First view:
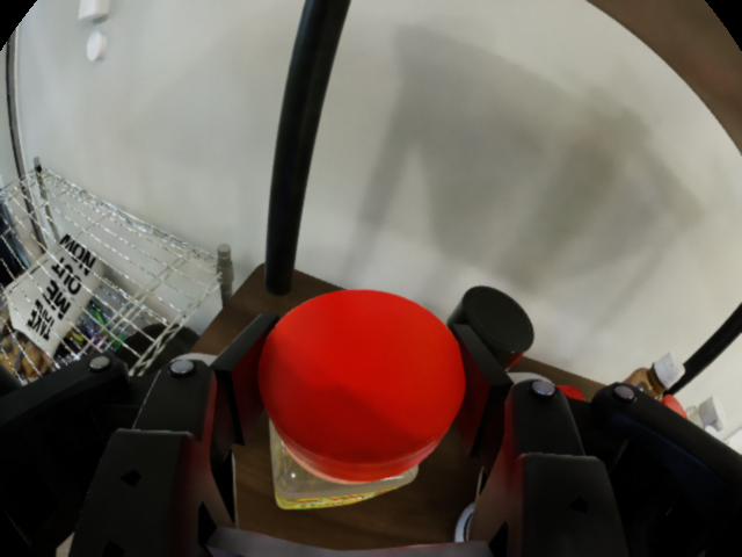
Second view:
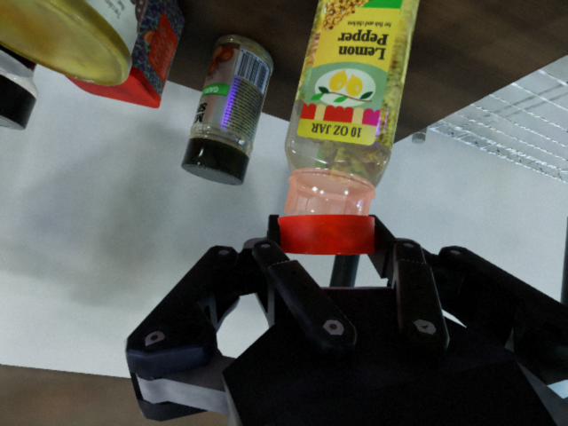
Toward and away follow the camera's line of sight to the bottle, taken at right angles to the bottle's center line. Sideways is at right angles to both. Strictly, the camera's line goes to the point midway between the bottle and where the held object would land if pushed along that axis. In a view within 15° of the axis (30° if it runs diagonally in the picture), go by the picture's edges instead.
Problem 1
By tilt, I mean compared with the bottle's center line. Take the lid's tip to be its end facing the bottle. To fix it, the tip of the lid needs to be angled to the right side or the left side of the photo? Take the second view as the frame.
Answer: It needs to be angled to the right side.

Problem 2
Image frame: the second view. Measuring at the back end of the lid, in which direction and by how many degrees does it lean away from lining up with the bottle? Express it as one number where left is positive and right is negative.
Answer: -12°

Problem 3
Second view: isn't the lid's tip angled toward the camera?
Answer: yes

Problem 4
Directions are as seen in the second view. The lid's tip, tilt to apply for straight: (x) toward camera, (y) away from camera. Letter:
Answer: y

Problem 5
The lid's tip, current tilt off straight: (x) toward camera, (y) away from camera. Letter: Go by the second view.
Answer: x
